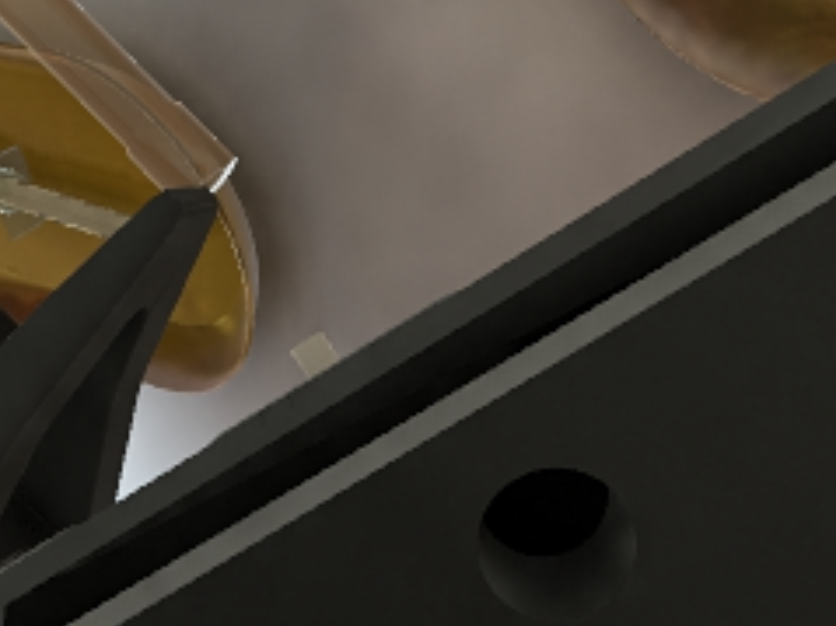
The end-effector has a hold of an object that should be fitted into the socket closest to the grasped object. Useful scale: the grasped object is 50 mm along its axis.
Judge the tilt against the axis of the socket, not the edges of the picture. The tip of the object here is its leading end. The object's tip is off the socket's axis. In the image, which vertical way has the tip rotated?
Up
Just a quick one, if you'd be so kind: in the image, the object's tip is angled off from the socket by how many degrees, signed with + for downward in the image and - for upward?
-15.6°
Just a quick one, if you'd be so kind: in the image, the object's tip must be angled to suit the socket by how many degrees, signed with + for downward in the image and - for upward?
+15.6°
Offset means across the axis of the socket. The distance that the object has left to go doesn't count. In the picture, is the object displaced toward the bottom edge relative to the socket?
Yes
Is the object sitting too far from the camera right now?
No
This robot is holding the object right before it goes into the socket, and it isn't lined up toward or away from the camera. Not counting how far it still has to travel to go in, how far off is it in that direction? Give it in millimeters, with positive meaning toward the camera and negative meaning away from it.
+9.9 mm
